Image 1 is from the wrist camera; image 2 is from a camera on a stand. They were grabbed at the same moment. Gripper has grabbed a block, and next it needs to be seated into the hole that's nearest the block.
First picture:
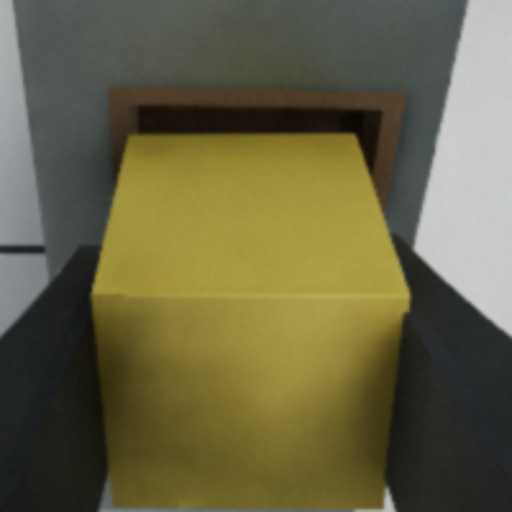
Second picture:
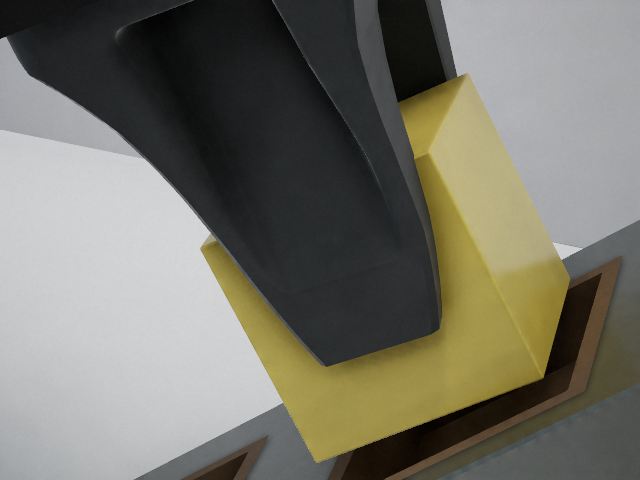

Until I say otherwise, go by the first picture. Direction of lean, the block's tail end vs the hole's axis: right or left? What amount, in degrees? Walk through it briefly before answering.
Leading end at (241, 227)
30 mm back along its center line: (246, 353)
If it were straight, that would be at (247, 369)
The difference has a component of 0.0 px left
At about 6.71 px/mm, that's 0.0 / 6.71 = 0.0 mm
Its tail end leans asin(0.0 / 30) = 0° that way
Answer: 0°

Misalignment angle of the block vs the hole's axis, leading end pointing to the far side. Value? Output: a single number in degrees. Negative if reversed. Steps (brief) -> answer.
Leading end at (241, 227)
30 mm back along its center line: (246, 353)
If it were straight, that would be at (247, 369)
The difference has a component of 14.6 px to the near side
At about 4.36 px/mm, that's 14.6 / 4.36 = 3.3 mm
Its tail end leans asin(3.3 / 30) = 6° that way, so its leading end points to the far side
Answer: 6

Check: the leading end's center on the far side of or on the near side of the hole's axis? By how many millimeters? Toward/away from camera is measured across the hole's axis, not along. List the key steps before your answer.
The first picture: leading end at (241, 227), hole at (249, 204)
The second picture: leading end at (447, 368), hole at (469, 385)
Let g be the gap along the axis, d the offset away from the first picture's camera, and s the offset to the right in the first picture
s ≈ -1.9 mm
In the first picture it looks 4.1 mm out along the axis: 0.67 g + 0.74 d + 0.01 s = 4.1
In the second picture it looks 4.3 mm out along the axis: 0.95 g + 0.09 d - 0.28 s = 4.3
Solving: g = 3.8 mm, d = 2.2 mm
Answer: Far side, 2.2 mm

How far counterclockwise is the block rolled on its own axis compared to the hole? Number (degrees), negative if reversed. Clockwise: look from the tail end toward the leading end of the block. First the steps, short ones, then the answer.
Across its leading end, its midline runs from (134, 227) to (348, 227)
Matched to the hole, that would run from (134, 224) to (348, 230)
So it's rolled about 2° counterclockwise
Answer: 2

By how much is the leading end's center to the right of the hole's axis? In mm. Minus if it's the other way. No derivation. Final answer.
-1.9

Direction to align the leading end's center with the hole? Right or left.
Right
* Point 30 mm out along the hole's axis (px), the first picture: (258, 338)
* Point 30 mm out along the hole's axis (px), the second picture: (369, 236)
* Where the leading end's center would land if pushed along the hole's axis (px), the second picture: (459, 386)
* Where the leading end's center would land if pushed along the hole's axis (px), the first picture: (240, 213)

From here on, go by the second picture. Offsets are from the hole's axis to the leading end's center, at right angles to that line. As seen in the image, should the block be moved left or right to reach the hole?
Right

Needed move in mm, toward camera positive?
2.5 mm

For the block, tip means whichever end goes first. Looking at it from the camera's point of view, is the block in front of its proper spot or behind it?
behind
